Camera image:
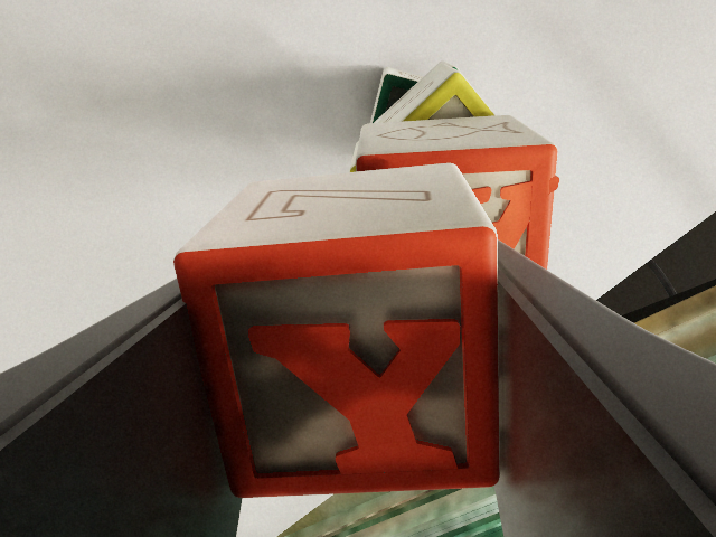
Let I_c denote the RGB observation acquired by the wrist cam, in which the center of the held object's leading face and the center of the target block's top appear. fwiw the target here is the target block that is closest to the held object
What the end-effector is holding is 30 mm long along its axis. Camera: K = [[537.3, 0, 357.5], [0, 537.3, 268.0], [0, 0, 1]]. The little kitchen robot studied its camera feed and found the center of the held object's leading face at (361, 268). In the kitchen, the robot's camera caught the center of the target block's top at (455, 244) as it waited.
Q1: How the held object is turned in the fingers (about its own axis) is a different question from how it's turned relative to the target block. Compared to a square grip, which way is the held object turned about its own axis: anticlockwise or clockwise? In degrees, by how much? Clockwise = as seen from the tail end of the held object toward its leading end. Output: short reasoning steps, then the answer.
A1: Across its leading end, its midline runs from (264, 276) to (461, 260)
Square in the fingers, that would run from (263, 274) to (461, 263)
So it's rolled about 2° anticlockwise
Answer: anticlockwise, 2°
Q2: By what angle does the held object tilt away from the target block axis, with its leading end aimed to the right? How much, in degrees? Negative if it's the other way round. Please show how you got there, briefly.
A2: Leading end at (361, 268)
30 mm back along its center line: (347, 382)
If it were straight, that would be at (349, 390)
The difference has a component of 0.4 px to the left
At about 9.92 px/mm, that's 0.4 / 9.92 = 0.0 mm
Its tail end leans asin(0.0 / 30) = 0° that way
Answer: 0
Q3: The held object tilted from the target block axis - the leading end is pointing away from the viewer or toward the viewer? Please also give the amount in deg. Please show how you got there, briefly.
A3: Leading end at (361, 268)
30 mm back along its center line: (347, 382)
If it were straight, that would be at (349, 390)
The difference has a component of 7.8 px toward the viewer
At about 8.35 px/mm, that's 7.8 / 8.35 = 0.9 mm
Its tail end leans asin(0.9 / 30) = 2° that way, so its leading end points away from the viewer
Answer: away, 2°
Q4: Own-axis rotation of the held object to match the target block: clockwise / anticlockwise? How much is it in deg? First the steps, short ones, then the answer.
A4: Across its leading end, its midline runs from (264, 276) to (461, 260)
Matched to the target block, that would run from (263, 272) to (461, 265)
So it's rolled about 3° anticlockwise
Answer: clockwise, 3°
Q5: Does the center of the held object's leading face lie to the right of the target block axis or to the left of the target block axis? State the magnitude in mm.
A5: left, 14.9 mm
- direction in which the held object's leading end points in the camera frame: [0.05, -0.38, 0.92]
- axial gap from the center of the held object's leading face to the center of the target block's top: 5.8 mm
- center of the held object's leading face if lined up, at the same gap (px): (460, 258)
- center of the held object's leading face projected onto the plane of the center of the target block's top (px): (362, 254)
